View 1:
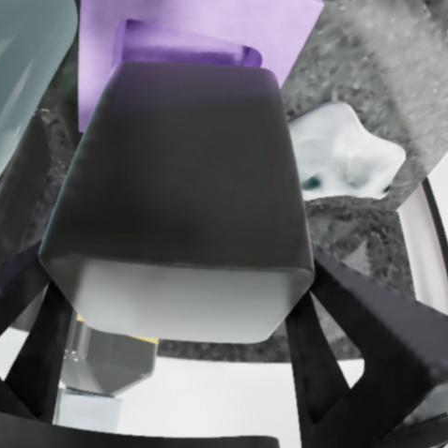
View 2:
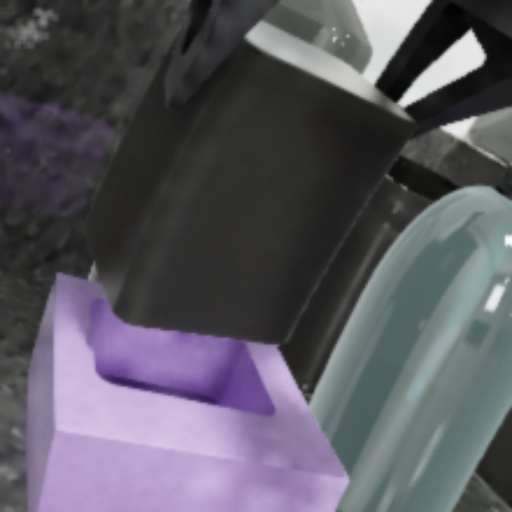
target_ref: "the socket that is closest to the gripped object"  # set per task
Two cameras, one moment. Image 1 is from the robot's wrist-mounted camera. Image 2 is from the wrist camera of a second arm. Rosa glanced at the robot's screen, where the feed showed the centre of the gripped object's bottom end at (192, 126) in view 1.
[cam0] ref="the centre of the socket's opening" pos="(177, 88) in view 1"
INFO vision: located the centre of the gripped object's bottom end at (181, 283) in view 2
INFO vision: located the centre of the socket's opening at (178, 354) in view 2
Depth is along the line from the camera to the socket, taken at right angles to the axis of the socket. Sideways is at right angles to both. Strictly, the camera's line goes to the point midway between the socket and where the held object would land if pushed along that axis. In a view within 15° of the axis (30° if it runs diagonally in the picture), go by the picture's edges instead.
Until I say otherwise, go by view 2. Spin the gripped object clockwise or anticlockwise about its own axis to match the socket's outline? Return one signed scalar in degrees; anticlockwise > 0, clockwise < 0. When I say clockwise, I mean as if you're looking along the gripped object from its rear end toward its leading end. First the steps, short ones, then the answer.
Across its leading end, its midline runs from (95, 269) to (258, 298)
Matched to the socket, that would run from (93, 258) to (263, 308)
So it's rolled about 13° anticlockwise
=> -13

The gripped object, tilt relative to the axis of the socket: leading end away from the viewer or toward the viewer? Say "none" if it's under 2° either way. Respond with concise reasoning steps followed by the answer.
If it were straight, the gripped object would be seen about 72° from end-on
It's seen about 67° from end-on
Its rear end leans 72 - 67 = 5° toward the viewer, so its leading end points away from the viewer
=> Away

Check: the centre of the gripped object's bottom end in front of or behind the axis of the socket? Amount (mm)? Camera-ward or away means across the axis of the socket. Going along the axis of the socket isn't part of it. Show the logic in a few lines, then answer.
View 2: leading end at (181, 283), socket at (178, 354)
View 1: leading end at (192, 126), socket at (177, 88)
Let g be the gap along the axis, d the offset away from view 2's camera, and s the offset to the right in view 2
s ≈ -8.6 mm
In view 2 it looks 22.0 mm out along the axis: 0.93 g + 0.38 d + 0.01 s = 22.0
In view 1 it looks 16.1 mm out along the axis: 0.64 g + 0.72 d - 0.28 s = 16.1
Solving: g = 25.1 mm, d = -3.3 mm
=> In front, 3.3 mm

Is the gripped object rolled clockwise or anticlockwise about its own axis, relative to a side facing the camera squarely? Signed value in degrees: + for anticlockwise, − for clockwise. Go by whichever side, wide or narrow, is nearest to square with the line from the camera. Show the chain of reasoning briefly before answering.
Across its leading end, its midline runs from (95, 269) to (258, 298)
Square to the camera, that would run from (97, 246) to (265, 320)
So it's rolled about 29° anticlockwise
=> 29

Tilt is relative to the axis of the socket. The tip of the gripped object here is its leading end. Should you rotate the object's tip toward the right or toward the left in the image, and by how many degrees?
Toward the right, 2°

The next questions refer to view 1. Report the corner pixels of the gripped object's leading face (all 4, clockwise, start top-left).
(109, 60), (280, 68), (256, 179), (126, 171)

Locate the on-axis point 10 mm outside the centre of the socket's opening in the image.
(175, 101)

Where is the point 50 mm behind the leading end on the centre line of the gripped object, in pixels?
(183, 219)

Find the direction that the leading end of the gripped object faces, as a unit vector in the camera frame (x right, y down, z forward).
[0.07, -0.72, 0.69]

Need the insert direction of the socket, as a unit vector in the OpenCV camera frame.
[0.09, -0.79, 0.61]

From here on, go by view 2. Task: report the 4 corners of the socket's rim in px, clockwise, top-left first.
(89, 295), (241, 335), (280, 419), (96, 381)

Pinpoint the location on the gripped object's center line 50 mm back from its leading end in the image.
(248, 151)

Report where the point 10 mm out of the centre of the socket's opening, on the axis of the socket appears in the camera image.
(188, 328)

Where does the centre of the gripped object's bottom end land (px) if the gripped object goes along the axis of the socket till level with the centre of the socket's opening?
(155, 349)

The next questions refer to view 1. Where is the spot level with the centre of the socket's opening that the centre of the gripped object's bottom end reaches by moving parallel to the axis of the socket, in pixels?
(196, 90)

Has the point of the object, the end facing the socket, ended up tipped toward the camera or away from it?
Away from it
